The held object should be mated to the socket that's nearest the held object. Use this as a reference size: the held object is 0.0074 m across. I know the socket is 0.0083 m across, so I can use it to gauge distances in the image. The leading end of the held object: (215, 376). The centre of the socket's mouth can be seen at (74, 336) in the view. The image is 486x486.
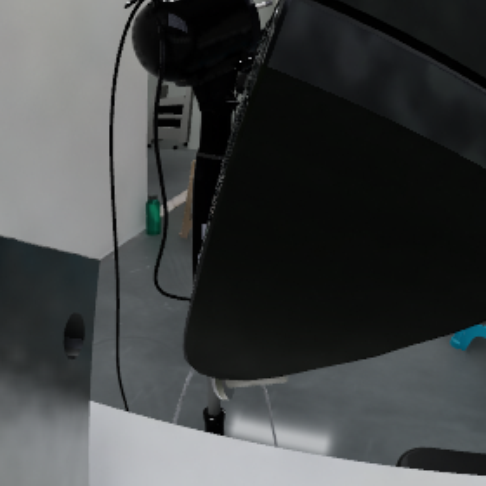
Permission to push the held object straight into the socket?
Not yet. Swing the held object's back end 11 degrees down in the image and 9 degrees farther from the camera, pivoting on its leading end. Shift the held object 4 mm up in the image and 3 mm farther from the camera. Then guide it straight in.
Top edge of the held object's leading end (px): (213, 353)
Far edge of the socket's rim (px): (84, 338)
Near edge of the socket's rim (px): (63, 333)
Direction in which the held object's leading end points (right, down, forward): [-0.98, 0.14, 0.12]
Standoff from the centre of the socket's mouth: 26 mm
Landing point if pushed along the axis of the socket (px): (65, 355)
